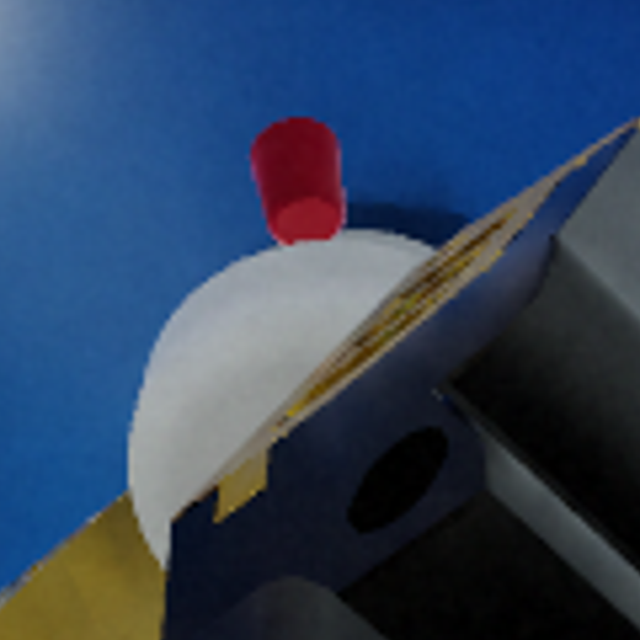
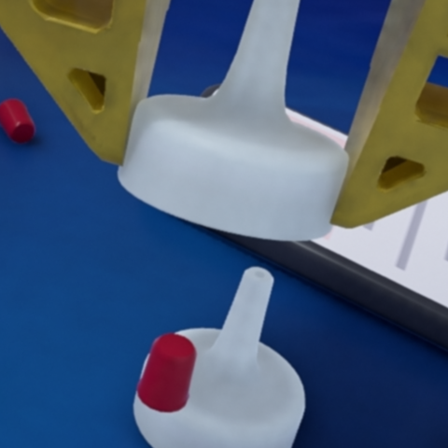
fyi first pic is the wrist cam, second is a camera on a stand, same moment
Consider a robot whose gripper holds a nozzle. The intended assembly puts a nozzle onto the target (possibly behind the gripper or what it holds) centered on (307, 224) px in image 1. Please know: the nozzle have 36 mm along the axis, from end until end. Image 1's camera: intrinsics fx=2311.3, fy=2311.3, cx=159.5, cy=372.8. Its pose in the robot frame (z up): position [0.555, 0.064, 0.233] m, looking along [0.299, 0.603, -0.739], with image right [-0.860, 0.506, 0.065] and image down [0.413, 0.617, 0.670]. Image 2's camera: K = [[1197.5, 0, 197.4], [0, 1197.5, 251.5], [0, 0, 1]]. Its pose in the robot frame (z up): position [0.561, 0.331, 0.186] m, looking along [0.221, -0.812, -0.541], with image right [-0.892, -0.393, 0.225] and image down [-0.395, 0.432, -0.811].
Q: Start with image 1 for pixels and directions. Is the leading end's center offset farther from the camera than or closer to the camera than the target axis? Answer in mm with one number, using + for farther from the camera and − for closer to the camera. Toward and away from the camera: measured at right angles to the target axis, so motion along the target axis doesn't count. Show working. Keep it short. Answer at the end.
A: Image 1: leading end at (343, 414), target at (307, 224)
Image 2: leading end at (225, 200), target at (176, 345)
Let g be the gap along the axis, d the offset away from image 1's camera, and s the offset to the right in image 1
s ≈ 0.1 mm
In image 1 it looks 15.5 mm out along the axis: 0.63 g + 0.78 d = 15.5
In image 2 it looks 22.2 mm out along the axis: 0.8 g - 0.5 d - 0.35 s = 22.2
Solving: g = 26.7 mm, d = -1.7 mm
So: -1.7
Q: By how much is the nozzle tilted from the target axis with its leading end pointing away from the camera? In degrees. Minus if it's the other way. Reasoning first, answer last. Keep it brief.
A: If it were straight, the nozzle would be seen about 44° from end-on
It's seen about 33° from end-on
Its tail end leans 44 - 33 = 11° closer to the camera, so its leading end points farther from the camera
So: +11
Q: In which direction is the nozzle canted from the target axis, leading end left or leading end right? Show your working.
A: Leading end at (343, 414)
10 mm back along its center line: (333, 486)
If it were straight, that would be at (359, 504)
The difference has a component of 22.2 px left
At about 13.1 px/mm, that's 22.2 / 13.1 = 1.7 mm
Its tail end leans asin(1.7 / 10) = 10° that way, so its leading end points right
So: Right
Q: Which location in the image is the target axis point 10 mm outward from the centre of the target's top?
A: (320, 296)
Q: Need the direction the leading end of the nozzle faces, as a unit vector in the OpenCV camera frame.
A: [0.14, -0.53, 0.84]
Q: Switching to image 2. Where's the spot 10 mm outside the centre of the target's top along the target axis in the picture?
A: (190, 294)
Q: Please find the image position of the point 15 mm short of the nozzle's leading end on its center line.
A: (250, 100)
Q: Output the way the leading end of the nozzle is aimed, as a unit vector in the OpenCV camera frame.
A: [-0.24, 0.92, 0.30]
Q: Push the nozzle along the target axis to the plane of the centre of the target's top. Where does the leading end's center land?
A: (184, 341)
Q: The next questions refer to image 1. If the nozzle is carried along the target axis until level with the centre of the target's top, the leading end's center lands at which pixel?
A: (306, 208)
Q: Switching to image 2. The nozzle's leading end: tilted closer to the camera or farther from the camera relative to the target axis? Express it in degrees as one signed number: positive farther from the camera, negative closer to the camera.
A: -15
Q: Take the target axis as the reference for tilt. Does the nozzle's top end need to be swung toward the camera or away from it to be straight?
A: The top end needs to be swung toward the camera.
